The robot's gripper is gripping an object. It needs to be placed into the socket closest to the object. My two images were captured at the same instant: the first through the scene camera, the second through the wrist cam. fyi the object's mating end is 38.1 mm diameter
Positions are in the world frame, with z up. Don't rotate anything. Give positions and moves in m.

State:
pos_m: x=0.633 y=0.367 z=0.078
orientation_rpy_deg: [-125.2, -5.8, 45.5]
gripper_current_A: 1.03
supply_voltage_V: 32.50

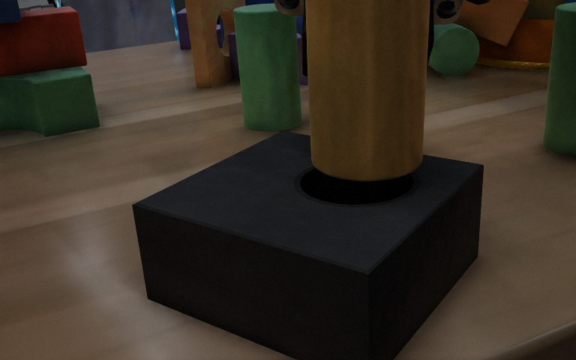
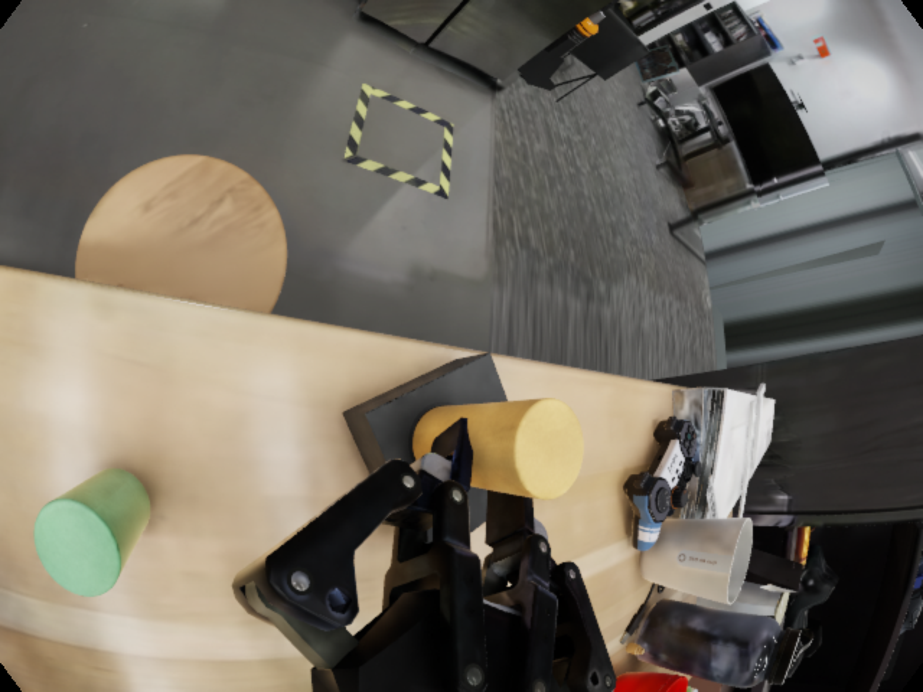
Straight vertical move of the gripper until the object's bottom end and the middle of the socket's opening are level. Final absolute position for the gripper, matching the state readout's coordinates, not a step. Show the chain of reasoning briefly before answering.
Now at x=0.633 y=0.367 z=0.078
Move by x=0.000 y=0.000 z=-0.007
x: 0.633 + 0.000 = 0.633
y: 0.367 + 0.000 = 0.367
z: 0.078 - 0.007 = 0.071
Final answer: x=0.633 y=0.367 z=0.071
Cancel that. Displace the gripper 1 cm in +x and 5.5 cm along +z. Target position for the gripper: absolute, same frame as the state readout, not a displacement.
x=0.643 y=0.367 z=0.133
